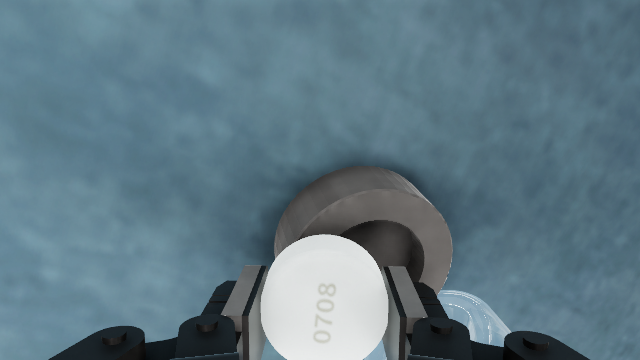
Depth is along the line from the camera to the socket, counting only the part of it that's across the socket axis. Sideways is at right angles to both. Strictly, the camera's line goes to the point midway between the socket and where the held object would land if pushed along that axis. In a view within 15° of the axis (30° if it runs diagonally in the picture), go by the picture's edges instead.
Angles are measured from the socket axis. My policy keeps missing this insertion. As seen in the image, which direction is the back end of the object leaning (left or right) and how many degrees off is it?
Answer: Left, 8 degrees

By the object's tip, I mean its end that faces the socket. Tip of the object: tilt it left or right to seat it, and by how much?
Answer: Left by 8°

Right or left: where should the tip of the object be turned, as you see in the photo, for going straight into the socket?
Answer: left

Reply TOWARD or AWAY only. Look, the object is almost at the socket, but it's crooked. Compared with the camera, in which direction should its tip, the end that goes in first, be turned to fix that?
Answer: TOWARD

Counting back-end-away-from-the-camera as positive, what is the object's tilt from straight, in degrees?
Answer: -17 degrees

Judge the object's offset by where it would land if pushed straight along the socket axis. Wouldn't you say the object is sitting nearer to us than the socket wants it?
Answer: Yes

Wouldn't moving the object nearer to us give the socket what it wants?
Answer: No

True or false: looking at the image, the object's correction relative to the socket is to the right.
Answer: True

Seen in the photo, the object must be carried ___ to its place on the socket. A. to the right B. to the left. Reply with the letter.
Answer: A
